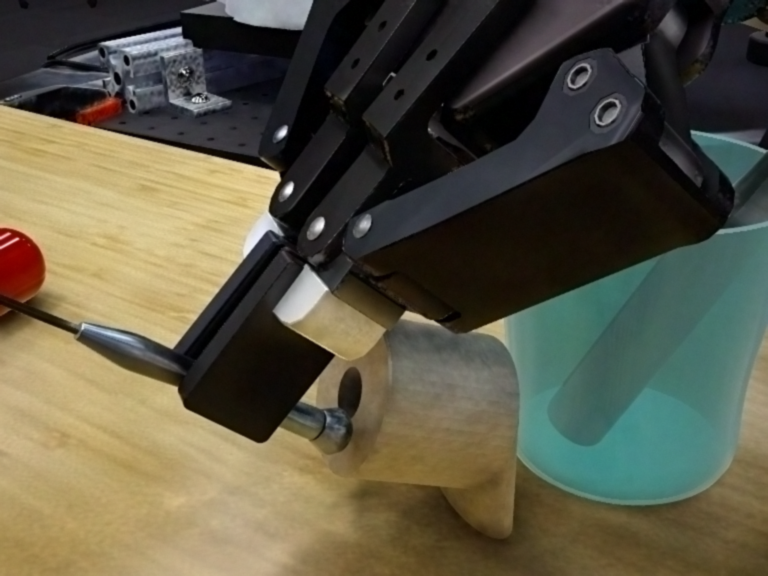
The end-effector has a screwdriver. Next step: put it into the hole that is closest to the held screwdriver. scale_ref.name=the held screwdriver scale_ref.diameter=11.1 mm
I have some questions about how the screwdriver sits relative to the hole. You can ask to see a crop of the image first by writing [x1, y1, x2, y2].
[200, 306, 470, 576]
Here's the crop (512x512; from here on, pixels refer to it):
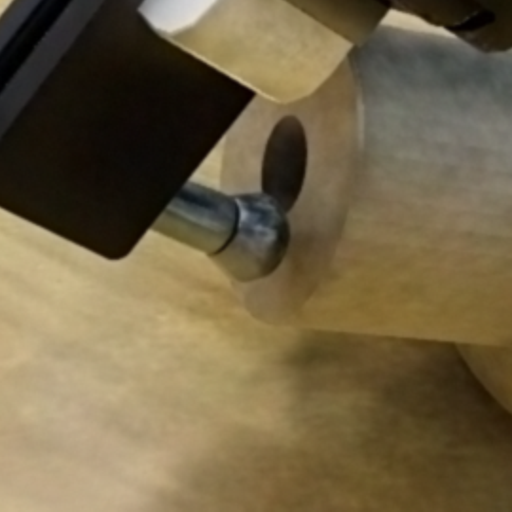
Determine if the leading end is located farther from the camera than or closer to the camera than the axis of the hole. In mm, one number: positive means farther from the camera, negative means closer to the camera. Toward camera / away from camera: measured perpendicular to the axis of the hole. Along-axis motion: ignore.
-5
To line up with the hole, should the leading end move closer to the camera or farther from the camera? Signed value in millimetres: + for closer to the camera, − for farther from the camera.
-5
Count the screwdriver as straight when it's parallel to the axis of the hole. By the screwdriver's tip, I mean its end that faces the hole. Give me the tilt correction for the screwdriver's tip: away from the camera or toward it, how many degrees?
Toward the camera, 10°
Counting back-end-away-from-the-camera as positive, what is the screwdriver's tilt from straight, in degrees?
-10 degrees
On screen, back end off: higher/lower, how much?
Higher, 13°
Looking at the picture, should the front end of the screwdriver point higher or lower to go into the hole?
higher
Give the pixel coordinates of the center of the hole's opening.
(283, 165)
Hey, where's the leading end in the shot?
(269, 245)
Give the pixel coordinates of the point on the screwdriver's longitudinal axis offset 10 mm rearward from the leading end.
(203, 219)
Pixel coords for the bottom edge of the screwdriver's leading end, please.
(256, 285)
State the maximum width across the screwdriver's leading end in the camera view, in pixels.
83
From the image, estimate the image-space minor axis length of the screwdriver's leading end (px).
47
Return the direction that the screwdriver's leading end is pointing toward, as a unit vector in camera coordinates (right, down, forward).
[0.74, 0.39, 0.55]
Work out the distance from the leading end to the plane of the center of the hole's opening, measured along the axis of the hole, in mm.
3
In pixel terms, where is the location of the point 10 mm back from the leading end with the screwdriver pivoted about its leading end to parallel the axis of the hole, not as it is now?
(192, 236)
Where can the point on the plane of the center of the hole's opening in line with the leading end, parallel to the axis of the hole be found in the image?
(292, 247)
